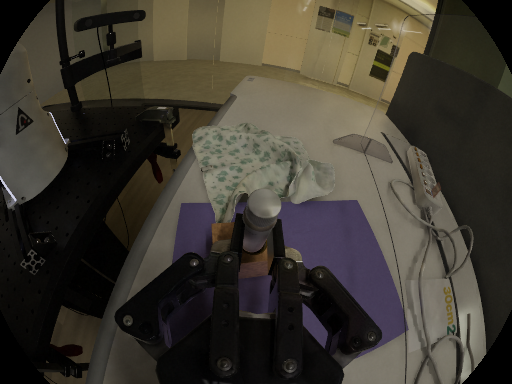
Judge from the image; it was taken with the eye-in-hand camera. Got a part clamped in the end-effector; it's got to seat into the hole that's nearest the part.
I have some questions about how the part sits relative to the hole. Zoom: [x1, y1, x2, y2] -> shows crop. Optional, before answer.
[200, 180, 330, 310]
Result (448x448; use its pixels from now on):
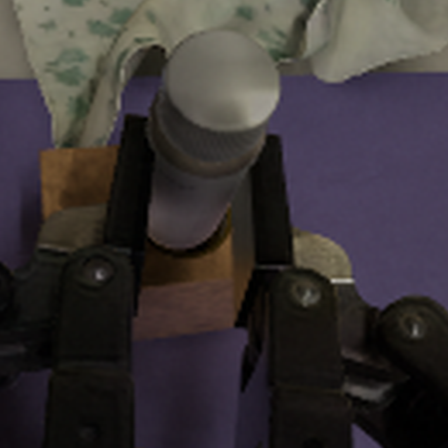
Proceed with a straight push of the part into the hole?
Not yet. Tilt the part's back end 2° to the left and 10° away from the viewer, pivoting on its lower end. Move the part 2 mm to the right and 9 mm away from the viewer. Then push it straight in.
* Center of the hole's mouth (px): [184, 215]
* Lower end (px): [177, 209]
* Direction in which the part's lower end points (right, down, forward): [-0.12, 0.52, 0.84]
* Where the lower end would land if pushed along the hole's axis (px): [171, 238]
